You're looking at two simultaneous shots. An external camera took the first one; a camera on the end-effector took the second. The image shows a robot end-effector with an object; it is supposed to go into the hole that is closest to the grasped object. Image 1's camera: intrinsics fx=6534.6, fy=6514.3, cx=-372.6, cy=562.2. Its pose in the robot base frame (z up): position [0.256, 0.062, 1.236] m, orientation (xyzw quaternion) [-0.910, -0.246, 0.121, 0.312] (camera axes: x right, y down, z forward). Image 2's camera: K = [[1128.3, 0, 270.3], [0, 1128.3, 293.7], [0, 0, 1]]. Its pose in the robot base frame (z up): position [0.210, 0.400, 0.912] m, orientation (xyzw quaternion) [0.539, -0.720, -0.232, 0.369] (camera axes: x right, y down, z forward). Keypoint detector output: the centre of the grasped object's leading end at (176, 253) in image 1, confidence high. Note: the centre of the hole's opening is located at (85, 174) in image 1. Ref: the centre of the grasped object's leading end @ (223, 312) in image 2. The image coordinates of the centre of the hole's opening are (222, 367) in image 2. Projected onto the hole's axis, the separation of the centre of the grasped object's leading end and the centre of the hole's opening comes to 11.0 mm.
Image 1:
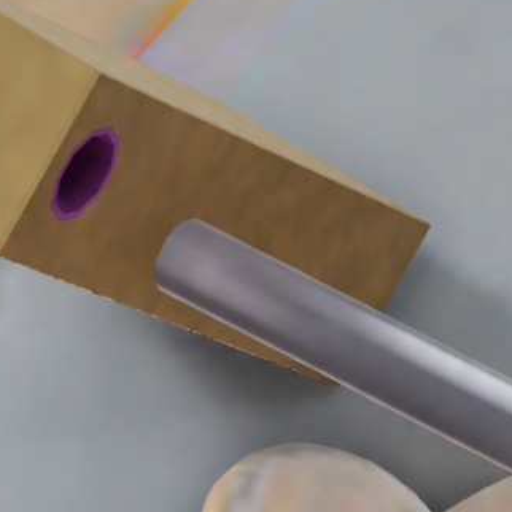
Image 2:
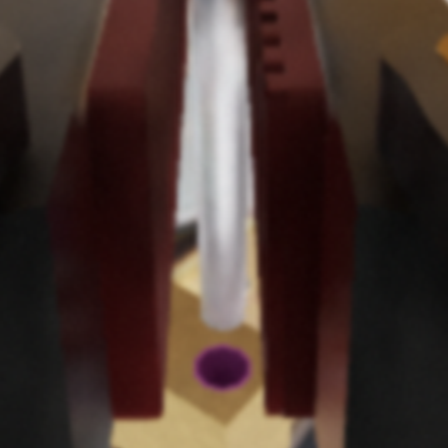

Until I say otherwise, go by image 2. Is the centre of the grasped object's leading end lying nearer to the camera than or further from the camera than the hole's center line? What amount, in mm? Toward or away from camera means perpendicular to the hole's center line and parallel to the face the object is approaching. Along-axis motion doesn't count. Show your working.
Image 2: leading end at (223, 312), hole at (222, 367)
Image 1: leading end at (176, 253), hole at (85, 174)
Let g be the gap along the axis, d the offset away from image 2's camera, and s the offset to the right in image 2
s ≈ 0.3 mm
In image 2 it looks 8.4 mm out along the axis: 0.6 g + 0.8 d = 8.4
In image 1 it looks 10.5 mm out along the axis: 0.9 g + 0.28 d - 0.32 s = 10.5
Solving: g = 11.1 mm, d = 2.2 mm
=> 2.2 mm further

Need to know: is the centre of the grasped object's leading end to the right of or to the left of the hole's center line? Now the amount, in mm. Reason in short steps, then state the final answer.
Leading end at (223, 312), hole at (222, 367)
Gap along the axis ≈ 11.0 mm
Pushed straight in, it lands at (224, 356)
Its miss has a component of 1.7 px to the right
Scale that way ≈ 6.21 px/mm
Offset = 1.7 / 6.21 = 0.3 mm
=> 0.3 mm right

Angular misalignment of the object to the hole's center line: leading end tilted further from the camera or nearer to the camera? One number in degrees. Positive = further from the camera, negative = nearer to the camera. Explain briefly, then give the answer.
If it were straight, the object would be seen about 40° from end-on
It's seen about 36° from end-on
Its back end leans 40 - 36 = 4° nearer to the camera, so its leading end points further from the camera
=> 4
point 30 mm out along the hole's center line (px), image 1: (355, 333)
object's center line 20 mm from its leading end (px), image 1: (360, 347)
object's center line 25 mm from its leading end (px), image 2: (222, 206)
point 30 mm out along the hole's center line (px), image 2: (220, 238)
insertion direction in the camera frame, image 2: [-0.02, 0.65, 0.76]
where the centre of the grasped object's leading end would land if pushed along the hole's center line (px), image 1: (79, 196)

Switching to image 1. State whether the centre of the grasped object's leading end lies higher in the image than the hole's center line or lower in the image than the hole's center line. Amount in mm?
1.9 mm lower
